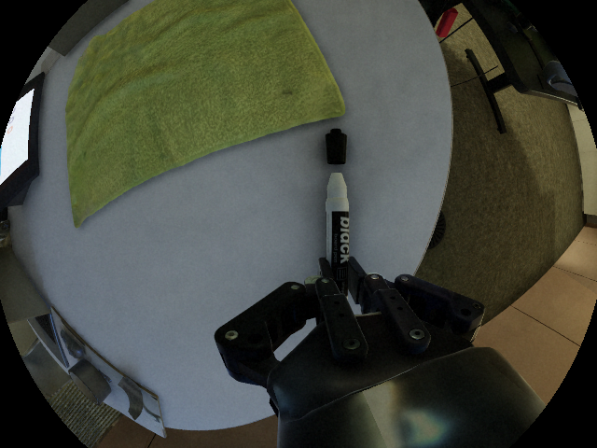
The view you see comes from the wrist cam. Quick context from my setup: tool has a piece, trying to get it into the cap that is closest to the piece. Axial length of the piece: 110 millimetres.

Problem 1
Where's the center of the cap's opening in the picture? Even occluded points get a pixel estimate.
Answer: (336, 162)
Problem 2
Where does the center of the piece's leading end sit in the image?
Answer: (336, 173)
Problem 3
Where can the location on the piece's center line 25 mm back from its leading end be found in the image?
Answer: (337, 206)
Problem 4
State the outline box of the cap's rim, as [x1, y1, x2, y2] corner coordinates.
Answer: [327, 161, 345, 164]
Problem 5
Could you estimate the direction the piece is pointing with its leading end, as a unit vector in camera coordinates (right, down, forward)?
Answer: [-0.01, -1.00, -0.02]
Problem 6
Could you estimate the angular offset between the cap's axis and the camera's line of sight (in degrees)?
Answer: 80
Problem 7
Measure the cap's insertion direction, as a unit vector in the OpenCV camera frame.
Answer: [0.01, -0.99, -0.11]
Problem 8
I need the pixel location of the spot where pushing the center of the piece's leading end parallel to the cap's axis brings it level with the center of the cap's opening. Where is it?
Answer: (336, 161)
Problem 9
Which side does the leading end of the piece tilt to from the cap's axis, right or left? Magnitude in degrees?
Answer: 2 degrees left
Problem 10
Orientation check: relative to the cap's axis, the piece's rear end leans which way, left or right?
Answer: right
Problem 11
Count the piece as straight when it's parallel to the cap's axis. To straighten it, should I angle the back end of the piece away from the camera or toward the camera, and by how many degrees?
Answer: Away from the camera, 5 degrees
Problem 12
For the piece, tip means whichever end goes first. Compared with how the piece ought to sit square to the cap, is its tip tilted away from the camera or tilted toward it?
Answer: Away from the camera
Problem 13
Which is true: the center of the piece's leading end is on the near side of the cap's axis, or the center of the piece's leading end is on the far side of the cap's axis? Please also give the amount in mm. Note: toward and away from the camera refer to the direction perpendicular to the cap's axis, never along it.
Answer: Unclear from this view: probably between 20.0 mm to the near side and 1.0 mm to the near side. I'd look again from closer, or from another side.
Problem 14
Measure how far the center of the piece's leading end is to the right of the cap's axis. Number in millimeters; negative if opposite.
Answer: 0.1
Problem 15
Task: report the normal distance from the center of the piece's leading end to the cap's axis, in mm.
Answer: 8.0
